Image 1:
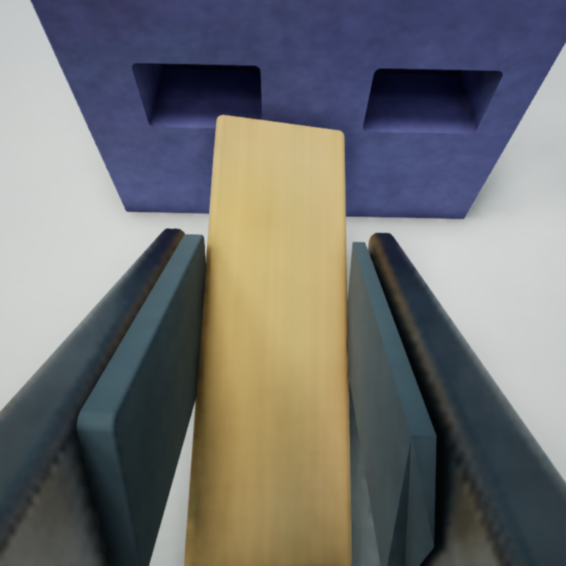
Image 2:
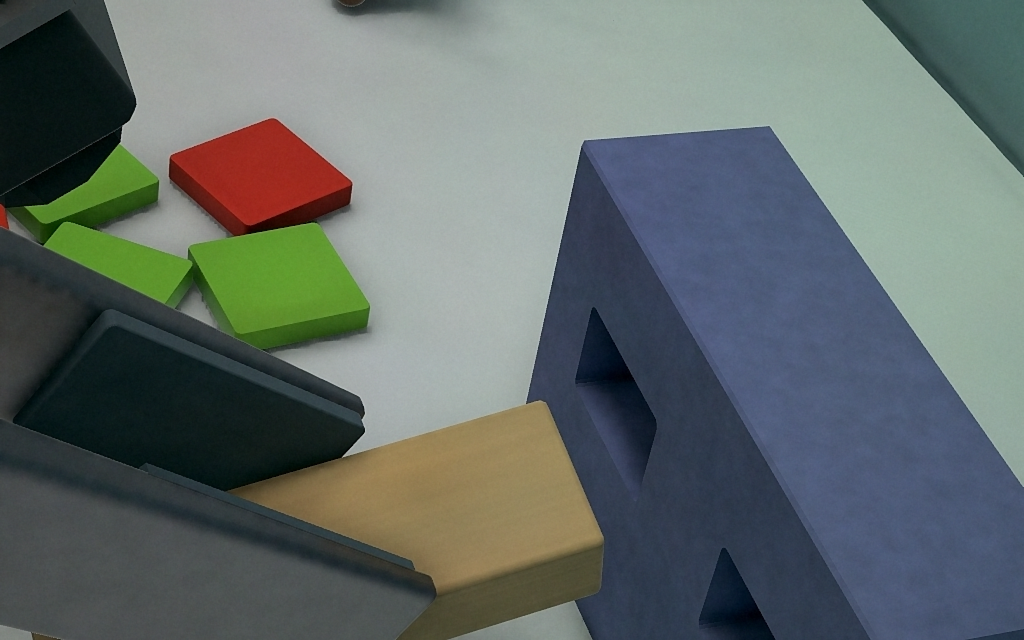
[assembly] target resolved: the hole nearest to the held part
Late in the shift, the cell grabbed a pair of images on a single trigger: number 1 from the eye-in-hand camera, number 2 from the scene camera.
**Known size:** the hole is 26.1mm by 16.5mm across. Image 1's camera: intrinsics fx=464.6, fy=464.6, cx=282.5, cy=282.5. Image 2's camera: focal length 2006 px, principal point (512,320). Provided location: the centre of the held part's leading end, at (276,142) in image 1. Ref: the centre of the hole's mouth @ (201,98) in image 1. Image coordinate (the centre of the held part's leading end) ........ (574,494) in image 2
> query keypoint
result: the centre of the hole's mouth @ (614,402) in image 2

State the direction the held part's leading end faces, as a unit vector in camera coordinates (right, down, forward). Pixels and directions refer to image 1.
[0.02, -0.96, 0.28]

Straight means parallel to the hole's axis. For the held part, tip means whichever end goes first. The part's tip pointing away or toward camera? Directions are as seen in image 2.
toward

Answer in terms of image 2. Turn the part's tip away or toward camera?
away

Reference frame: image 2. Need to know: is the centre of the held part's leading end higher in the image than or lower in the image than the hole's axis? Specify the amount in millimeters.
Lower, 12.2 mm

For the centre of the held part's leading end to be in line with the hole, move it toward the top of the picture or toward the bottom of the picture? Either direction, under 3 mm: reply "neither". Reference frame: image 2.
Up

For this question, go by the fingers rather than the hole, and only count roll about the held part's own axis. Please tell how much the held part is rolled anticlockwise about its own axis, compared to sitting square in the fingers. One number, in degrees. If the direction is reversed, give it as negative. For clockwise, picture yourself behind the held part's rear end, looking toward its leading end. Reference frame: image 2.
-11

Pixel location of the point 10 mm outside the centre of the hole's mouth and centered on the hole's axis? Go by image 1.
(196,131)

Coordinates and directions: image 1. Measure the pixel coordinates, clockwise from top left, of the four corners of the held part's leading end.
(217,110), (346,128), (324,168), (213,154)

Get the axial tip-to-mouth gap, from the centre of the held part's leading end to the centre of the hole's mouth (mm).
12.5 mm

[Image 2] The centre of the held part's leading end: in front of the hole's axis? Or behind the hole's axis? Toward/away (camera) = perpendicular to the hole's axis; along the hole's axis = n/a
In front

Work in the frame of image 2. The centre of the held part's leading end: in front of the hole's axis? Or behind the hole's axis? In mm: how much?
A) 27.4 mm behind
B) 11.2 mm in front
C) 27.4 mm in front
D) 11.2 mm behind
B

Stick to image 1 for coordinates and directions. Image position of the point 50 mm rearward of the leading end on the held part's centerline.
(268,394)

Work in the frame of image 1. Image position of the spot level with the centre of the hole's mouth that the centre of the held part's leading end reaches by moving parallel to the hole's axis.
(277,100)

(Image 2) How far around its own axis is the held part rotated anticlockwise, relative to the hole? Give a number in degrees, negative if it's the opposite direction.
-10

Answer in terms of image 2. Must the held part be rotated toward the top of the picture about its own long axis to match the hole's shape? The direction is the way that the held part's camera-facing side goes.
Yes

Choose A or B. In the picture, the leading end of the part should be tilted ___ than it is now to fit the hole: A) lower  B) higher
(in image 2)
A

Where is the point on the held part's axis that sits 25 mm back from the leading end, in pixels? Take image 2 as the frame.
(402,546)

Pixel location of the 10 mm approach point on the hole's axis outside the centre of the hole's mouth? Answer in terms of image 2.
(551,410)

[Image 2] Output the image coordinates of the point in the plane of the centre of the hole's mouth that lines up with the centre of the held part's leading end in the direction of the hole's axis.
(655,482)

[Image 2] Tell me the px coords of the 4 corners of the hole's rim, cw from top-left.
(592,303), (658,423), (635,505), (573,384)
